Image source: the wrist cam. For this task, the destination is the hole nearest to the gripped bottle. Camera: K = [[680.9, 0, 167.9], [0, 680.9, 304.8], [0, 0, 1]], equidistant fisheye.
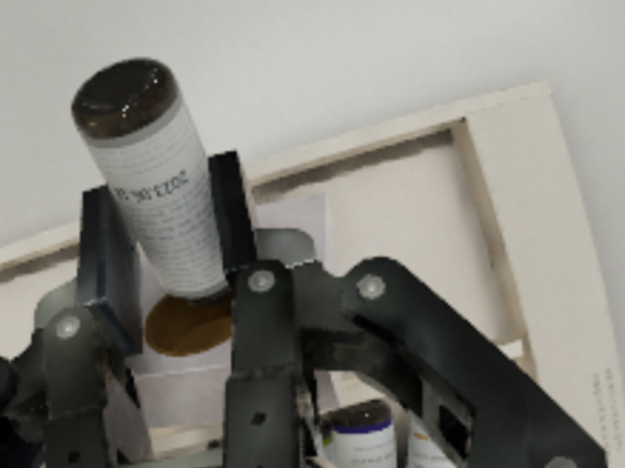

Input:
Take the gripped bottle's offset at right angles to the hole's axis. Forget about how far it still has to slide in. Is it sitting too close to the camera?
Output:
No
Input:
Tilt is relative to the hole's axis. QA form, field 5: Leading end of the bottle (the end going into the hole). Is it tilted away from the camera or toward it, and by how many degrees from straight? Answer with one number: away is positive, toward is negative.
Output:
13°
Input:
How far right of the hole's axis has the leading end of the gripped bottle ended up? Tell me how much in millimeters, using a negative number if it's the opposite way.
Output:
6.7
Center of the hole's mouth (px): [197, 314]
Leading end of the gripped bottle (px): [209, 283]
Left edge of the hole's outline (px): [149, 335]
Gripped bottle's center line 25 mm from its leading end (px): [182, 223]
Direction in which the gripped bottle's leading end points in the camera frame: [0.32, 0.57, 0.75]
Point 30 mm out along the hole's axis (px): [156, 229]
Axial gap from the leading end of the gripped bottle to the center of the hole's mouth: 5.8 mm
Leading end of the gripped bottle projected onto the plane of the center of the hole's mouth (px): [216, 298]
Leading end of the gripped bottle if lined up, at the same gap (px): [189, 299]
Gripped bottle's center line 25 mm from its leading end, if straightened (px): [177, 211]
